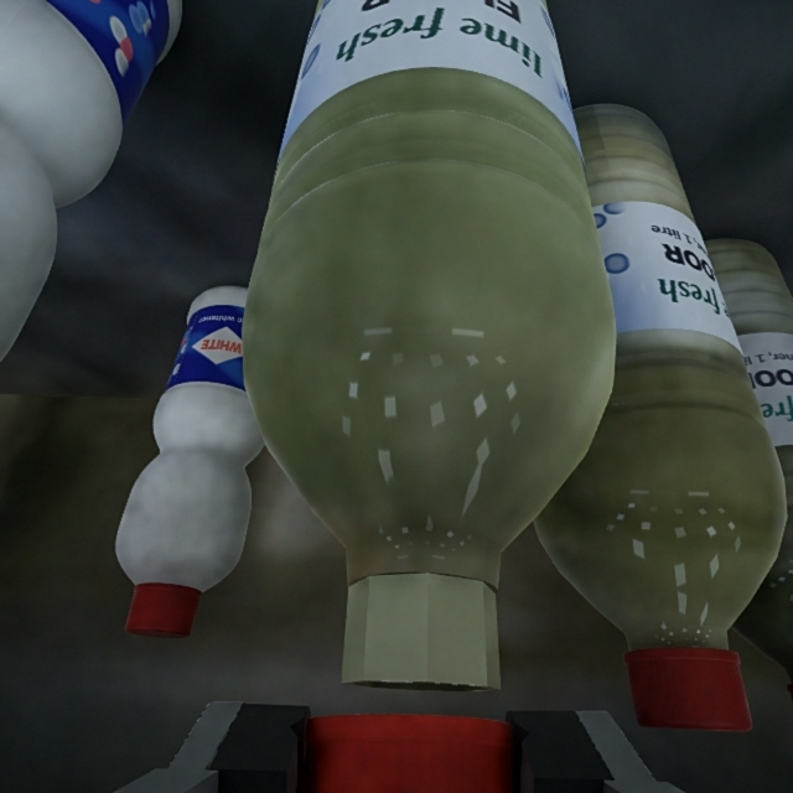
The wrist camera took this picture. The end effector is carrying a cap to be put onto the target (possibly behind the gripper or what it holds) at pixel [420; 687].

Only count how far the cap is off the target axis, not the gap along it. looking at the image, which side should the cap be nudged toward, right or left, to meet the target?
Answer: right
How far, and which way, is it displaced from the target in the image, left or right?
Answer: 1.8 mm left
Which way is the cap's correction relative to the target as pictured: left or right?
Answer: Right
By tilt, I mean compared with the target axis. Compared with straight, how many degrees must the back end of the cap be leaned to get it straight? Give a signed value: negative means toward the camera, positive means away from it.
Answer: +4°
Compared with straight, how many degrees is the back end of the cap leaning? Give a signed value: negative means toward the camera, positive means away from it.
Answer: -4°
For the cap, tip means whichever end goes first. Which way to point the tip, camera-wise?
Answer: Toward the camera.
